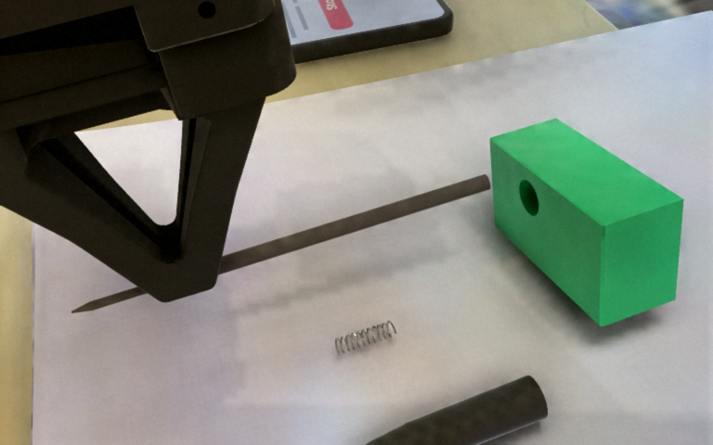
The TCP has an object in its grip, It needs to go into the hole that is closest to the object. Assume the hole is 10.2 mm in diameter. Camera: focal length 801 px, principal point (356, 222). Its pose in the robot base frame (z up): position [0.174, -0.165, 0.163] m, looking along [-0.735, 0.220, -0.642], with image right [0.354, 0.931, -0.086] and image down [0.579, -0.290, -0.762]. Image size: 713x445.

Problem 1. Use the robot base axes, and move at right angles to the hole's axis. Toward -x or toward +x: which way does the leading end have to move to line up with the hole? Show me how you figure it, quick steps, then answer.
Move toward the bottom of the picture ≈ 7.4 mm, along [0.67, 0.00, -0.74]
Move away from the viewer ≈ -1.3 mm, along [-0.74, 0.00, -0.67]
x: 7.4 × 0.67 + -1.3 × -0.74 = 5.9 mm
Answer: +x
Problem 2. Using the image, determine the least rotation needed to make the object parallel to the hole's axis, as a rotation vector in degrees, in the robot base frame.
[-4, 0, 4]
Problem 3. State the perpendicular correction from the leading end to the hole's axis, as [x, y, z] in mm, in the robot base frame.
[5.9, 0.0, -4.6]
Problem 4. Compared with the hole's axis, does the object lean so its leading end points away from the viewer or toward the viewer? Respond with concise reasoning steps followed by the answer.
Leading end at (487, 181)
50 mm back along its center line: (308, 237)
If it were straight, that would be at (310, 236)
The difference has a component of 3.1 px away from the viewer
At about 0.63 px/mm, that's 3.1 / 0.63 = 4.9 mm
Its back end leans asin(4.9 / 50) = 6° that way, so its leading end points toward the viewer
Answer: toward
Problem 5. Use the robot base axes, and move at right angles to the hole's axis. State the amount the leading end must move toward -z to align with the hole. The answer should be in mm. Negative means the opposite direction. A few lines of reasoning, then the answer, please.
Move toward the bottom of the picture ≈ 7.4 mm, along [0.67, 0.00, -0.74]
Move away from the viewer ≈ -1.3 mm, along [-0.74, 0.00, -0.67]
z: 7.4 × -0.74 + -1.3 × -0.67 = -4.6 mm
Answer: 4.6
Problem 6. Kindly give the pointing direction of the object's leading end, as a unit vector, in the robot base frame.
[0.07, 0.99, 0.07]
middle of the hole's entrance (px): (528, 197)
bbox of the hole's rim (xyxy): [519, 179, 538, 215]
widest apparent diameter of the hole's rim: 38 px
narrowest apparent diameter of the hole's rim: 16 px
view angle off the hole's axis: 65°
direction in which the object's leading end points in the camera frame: [0.95, -0.30, 0.12]
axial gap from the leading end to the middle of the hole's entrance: 9.4 mm
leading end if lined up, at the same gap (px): (497, 207)
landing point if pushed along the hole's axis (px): (518, 172)
